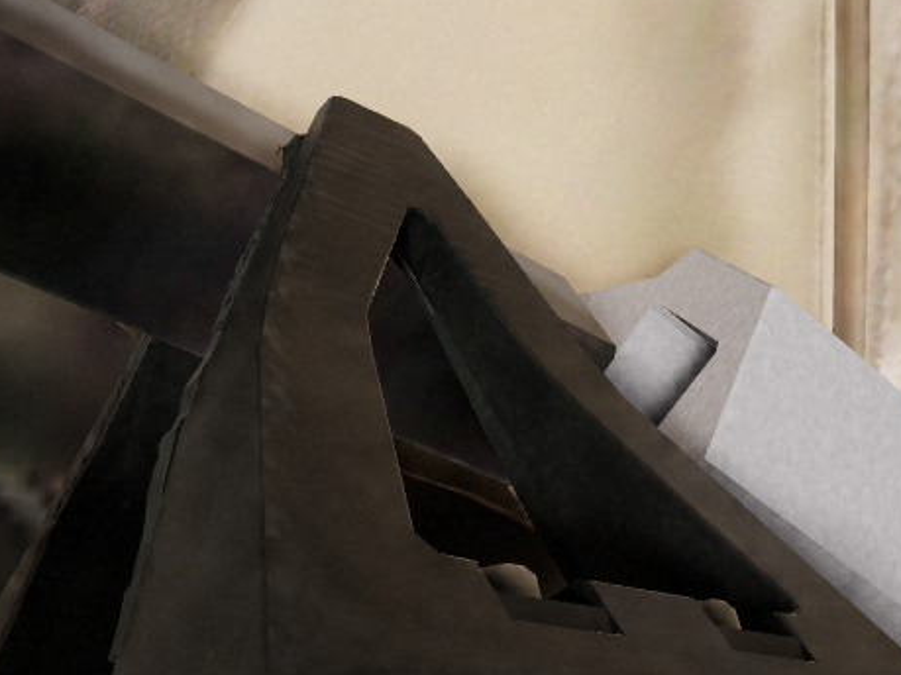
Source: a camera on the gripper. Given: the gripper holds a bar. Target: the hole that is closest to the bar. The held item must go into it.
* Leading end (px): (539, 378)
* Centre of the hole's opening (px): (630, 394)
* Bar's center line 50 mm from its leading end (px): (169, 202)
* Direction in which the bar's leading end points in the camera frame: [0.77, 0.38, 0.52]
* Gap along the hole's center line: 12 mm
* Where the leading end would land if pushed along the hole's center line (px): (607, 428)
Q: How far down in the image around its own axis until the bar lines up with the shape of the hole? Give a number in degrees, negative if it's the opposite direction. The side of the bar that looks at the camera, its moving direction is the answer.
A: -10.3
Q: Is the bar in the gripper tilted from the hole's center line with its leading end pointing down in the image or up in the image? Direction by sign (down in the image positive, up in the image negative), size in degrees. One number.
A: -8.8
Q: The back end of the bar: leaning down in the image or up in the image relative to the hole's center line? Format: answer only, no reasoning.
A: Down
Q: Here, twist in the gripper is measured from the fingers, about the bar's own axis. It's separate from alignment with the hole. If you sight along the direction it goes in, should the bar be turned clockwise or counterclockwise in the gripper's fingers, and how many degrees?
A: Clockwise, 22.8 degrees
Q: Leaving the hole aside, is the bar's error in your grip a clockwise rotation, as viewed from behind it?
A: No
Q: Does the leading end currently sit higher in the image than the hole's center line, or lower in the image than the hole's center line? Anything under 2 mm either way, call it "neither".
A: Lower
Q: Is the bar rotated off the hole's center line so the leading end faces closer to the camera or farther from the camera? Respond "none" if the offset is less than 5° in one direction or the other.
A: Farther
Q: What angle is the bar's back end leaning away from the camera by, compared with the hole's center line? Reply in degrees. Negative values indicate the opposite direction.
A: -10.2
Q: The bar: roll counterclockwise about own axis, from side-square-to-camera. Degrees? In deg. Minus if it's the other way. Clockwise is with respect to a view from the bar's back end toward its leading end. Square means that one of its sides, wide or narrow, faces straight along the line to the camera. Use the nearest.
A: -19.2
